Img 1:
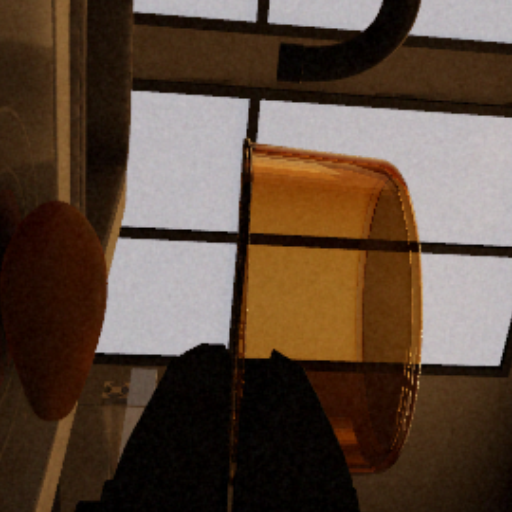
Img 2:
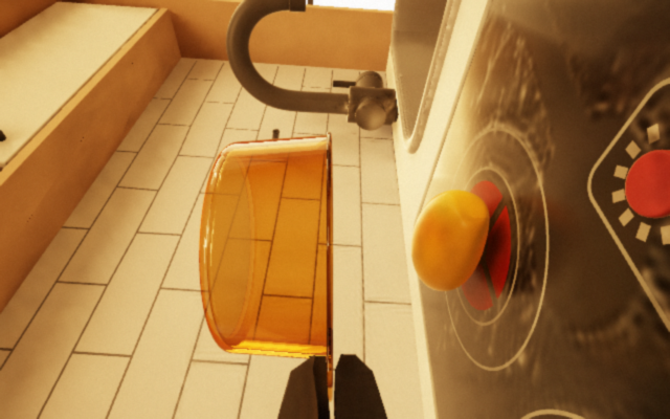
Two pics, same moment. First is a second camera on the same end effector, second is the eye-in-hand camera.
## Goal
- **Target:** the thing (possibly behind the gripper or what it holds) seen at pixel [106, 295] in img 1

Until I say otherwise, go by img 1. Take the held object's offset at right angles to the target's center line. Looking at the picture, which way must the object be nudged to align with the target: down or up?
Up

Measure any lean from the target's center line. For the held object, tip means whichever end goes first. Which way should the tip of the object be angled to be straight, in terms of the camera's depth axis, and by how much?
Toward the camera, 4°

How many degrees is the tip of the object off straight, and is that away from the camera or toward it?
4°, away from the camera

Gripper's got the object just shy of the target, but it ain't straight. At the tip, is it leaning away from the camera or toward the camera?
Away

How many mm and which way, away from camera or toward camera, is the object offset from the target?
3.2 mm toward the camera.
